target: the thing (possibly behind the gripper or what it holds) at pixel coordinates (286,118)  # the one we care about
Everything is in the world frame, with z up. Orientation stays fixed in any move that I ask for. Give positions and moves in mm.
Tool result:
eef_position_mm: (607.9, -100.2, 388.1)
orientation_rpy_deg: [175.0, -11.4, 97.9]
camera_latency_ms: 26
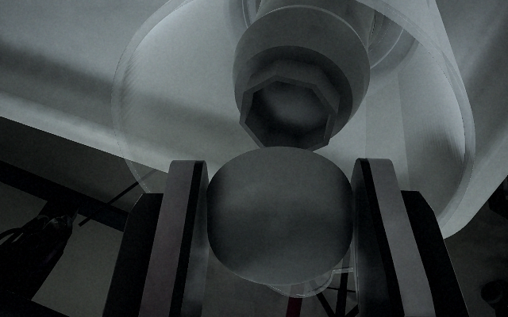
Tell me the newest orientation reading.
[175.0, -11.4, 97.9]

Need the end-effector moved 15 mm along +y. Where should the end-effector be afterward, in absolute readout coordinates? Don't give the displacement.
(607.9, -85.2, 388.1)
